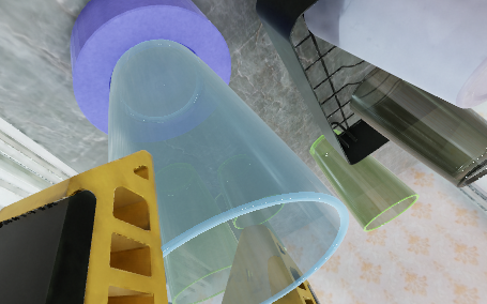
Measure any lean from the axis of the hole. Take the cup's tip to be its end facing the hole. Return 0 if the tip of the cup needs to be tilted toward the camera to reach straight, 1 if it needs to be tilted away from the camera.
0
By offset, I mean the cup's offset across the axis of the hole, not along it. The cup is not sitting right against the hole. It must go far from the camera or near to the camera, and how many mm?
Far from the camera, by 5.3 mm.
